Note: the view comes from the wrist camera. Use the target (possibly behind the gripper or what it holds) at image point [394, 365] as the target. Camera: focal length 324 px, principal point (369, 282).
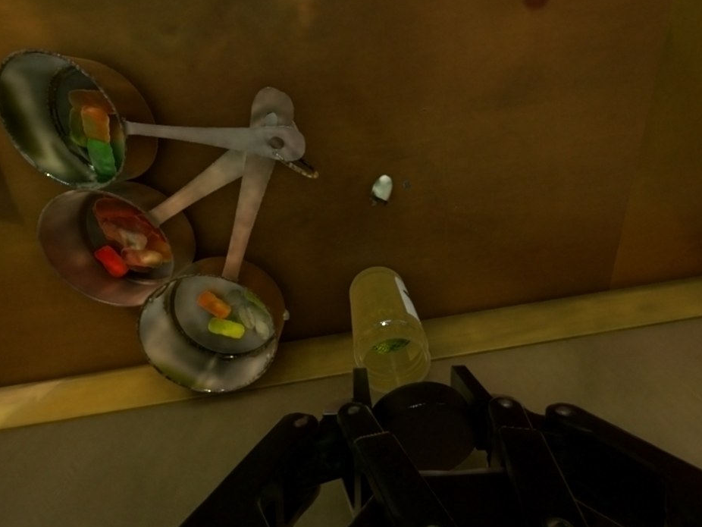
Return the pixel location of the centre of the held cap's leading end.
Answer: (418, 420)
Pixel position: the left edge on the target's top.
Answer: (358, 374)
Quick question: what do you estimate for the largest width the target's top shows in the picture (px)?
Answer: 74
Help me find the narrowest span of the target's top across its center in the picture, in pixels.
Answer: 57
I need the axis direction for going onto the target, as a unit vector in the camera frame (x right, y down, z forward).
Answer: [-0.09, -0.43, 0.90]
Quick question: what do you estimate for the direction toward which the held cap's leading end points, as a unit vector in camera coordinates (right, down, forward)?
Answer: [-0.09, -0.43, 0.90]
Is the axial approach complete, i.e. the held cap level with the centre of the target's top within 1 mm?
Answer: no
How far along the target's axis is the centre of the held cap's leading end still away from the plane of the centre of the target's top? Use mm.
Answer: 34 mm
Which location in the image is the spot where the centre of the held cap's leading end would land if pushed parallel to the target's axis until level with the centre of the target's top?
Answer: (403, 367)
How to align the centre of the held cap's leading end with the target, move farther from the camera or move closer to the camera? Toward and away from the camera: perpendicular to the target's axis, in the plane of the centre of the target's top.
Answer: closer
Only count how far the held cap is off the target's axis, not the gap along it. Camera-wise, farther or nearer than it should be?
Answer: Farther
